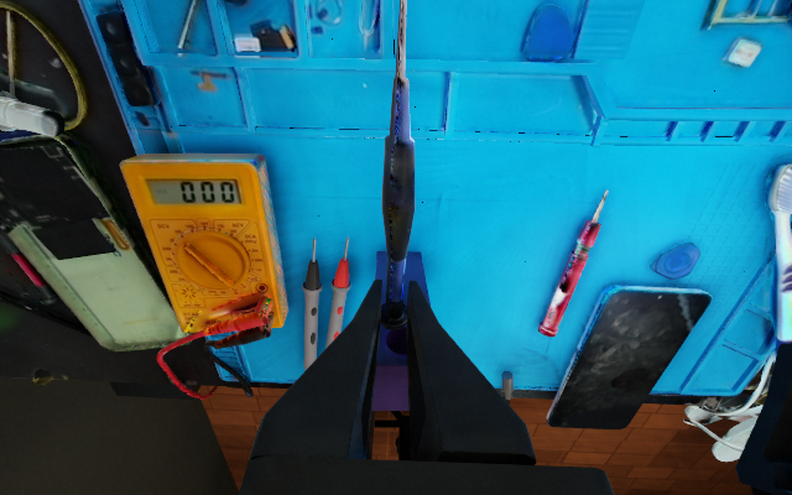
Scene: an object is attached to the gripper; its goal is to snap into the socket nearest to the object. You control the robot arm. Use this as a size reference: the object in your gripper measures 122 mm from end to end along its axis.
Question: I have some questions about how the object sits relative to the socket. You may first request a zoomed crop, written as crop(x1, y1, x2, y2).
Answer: crop(310, 190, 490, 370)
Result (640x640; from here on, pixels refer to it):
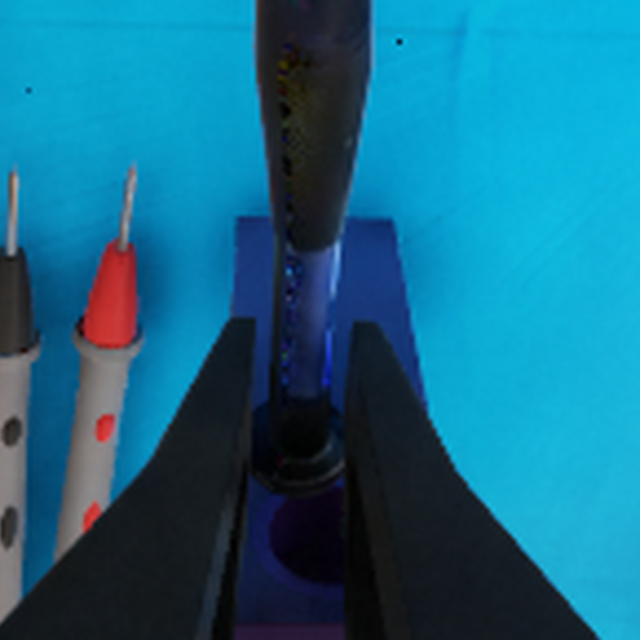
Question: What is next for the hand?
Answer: Swing the object's back end 10.7 degrees away from the camera, pivoting on its leading end. Shift the object 5.0 mm right and 1.6 mm toward the camera. Then push it straight in.
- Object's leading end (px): (296,456)
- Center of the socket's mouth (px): (332,533)
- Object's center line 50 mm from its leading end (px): (308,141)
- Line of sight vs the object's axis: 36.8 degrees
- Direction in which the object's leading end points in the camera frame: [-0.03, 0.76, 0.65]
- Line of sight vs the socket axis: 44.1 degrees
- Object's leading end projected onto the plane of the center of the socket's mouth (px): (294,522)
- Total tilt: 10.7 degrees
